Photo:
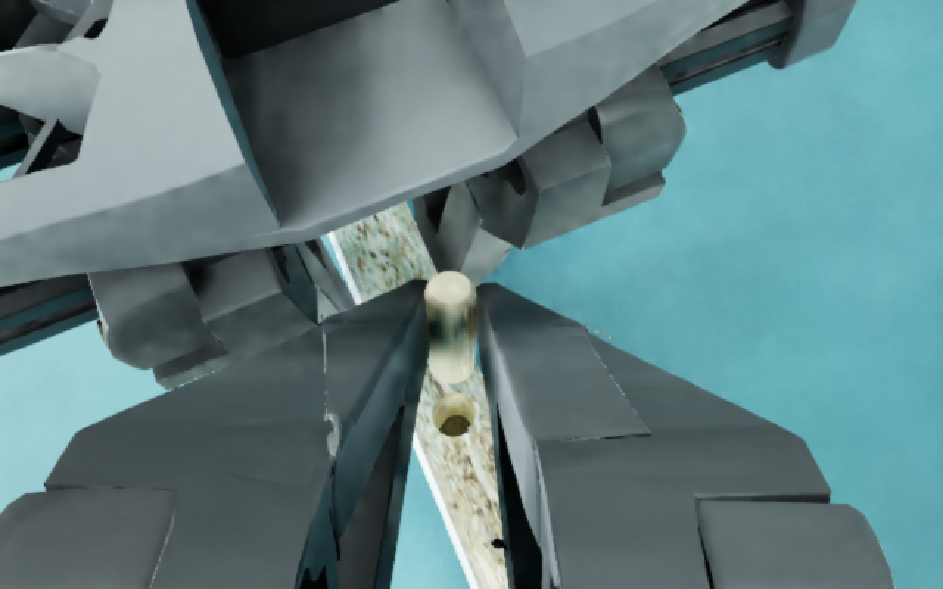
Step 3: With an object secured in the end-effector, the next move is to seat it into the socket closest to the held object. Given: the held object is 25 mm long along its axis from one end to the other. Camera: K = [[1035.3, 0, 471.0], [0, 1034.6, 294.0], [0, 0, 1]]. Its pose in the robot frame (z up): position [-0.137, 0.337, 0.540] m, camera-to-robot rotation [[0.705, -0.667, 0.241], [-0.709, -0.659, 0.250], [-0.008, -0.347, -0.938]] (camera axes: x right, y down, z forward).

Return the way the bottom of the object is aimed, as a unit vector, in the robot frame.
[-0.18, -0.16, -0.97]

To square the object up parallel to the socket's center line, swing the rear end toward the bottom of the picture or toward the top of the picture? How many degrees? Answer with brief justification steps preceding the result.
Bottom at [451, 368]
20 mm back along its center line: [450, 303]
If it were straight, that would be at [448, 331]
The difference has a component of 29.9 px toward the top of the picture
At about 6.13 px/mm, that's 29.9 / 6.13 = 4.9 mm
Its rear end leans asin(4.9 / 20) = 14° that way, so its bottom points toward the bottom of the picture
So: 14° down

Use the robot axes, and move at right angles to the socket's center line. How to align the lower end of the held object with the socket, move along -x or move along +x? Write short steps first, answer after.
Move right ≈ 0.1 mm, along [0.70, -0.71, 0.00]
Move toward the bottom of the picture ≈ 4.3 mm, along [-0.71, -0.70, 0.00]
x: 0.1 × 0.7 + 4.3 × -0.71 = -3.0 mm
So: -x

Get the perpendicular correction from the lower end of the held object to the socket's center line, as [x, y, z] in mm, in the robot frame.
[-3.0, -3.1, 0.0]

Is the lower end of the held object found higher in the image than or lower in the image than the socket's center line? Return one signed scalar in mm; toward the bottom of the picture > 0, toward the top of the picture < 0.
-4.3

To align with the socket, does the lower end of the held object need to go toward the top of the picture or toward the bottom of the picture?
Down

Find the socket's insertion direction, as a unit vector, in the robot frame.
[0.00, 0.00, -1.00]

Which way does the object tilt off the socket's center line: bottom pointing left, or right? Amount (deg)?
1° left

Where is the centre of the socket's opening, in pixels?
[454, 414]

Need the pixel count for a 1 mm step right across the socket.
5.4

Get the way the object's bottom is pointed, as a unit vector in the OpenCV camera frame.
[-0.01, 0.57, 0.82]

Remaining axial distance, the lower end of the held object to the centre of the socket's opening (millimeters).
Can't tell exactly when looking along the axis: probably 0 to 20 mm. A side view would settle it.

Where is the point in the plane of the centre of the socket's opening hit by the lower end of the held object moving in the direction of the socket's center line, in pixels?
[453, 391]

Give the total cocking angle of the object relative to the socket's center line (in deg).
14
